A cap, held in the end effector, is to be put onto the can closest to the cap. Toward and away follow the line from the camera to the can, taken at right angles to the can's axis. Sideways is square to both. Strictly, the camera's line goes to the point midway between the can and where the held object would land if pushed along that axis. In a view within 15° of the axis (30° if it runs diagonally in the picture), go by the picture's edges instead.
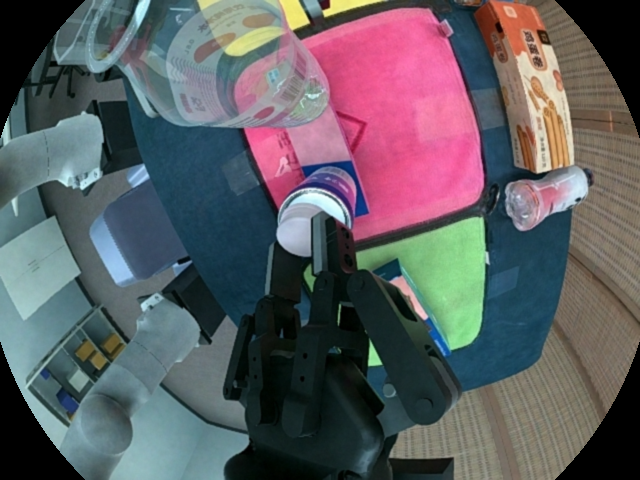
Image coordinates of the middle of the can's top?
(314, 223)
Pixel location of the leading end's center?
(306, 223)
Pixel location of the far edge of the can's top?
(300, 247)
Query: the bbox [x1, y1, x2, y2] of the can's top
[283, 192, 345, 251]
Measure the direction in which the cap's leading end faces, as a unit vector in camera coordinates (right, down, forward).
[0.11, -0.70, 0.70]
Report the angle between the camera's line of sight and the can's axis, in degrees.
24
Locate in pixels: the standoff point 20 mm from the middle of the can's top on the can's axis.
(307, 235)
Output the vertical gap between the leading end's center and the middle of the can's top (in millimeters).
11
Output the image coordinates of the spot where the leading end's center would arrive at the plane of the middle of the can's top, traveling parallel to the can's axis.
(309, 217)
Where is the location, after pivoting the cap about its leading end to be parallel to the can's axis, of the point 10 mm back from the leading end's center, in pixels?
(302, 229)
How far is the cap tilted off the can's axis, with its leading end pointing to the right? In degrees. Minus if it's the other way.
-11
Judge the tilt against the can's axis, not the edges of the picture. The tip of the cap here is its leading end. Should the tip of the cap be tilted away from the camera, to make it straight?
Yes
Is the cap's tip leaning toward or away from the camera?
It's leaning toward the camera.
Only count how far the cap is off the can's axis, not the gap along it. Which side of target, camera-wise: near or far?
Near.
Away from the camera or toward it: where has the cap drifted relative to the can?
Toward it
